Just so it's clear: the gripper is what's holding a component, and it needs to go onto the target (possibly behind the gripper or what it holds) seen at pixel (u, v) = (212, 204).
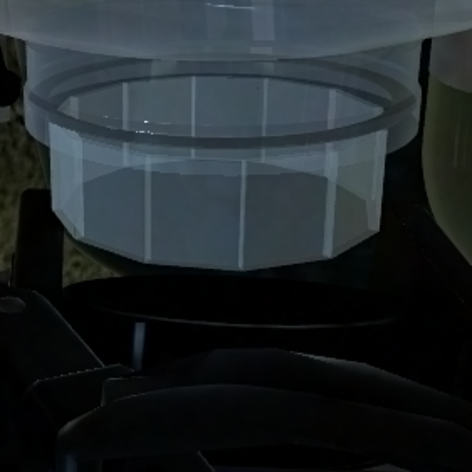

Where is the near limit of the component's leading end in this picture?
(234, 326)
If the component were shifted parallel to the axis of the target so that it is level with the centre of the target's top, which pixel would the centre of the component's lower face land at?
(236, 206)
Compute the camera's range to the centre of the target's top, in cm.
15.0 cm
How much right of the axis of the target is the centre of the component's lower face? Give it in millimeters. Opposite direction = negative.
3.5
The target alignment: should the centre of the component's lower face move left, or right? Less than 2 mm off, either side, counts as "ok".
left
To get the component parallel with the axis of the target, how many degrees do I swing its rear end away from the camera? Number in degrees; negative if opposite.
17
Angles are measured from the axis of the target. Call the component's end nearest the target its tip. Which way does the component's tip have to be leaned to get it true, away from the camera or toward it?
Toward
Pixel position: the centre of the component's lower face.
(233, 296)
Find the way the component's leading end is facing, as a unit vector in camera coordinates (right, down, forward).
[0.02, -1.00, -0.02]
